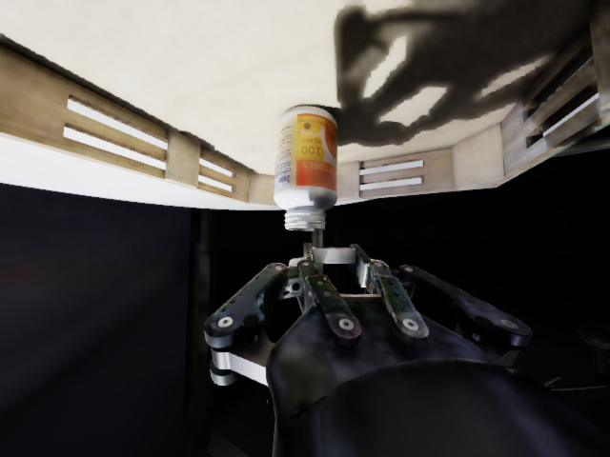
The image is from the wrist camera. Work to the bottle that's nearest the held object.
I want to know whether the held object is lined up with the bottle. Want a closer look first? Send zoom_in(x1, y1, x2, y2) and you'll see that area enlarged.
zoom_in(260, 180, 410, 330)
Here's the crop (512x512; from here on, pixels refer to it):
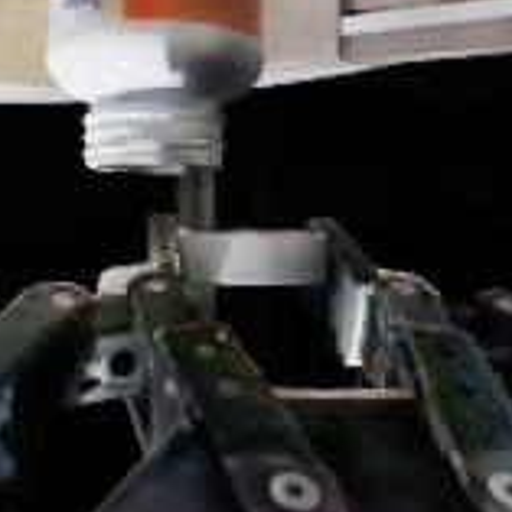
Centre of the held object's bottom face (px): [246, 231]
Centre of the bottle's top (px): [154, 167]
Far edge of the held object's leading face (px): [241, 229]
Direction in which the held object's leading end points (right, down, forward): [0.02, -1.00, 0.07]
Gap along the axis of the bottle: 16 mm
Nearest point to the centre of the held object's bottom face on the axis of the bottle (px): [153, 230]
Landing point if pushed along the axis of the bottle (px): [246, 169]
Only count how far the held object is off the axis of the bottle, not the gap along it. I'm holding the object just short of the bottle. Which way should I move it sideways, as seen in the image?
Left.
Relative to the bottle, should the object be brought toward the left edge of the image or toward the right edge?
It should be brought toward the left edge.
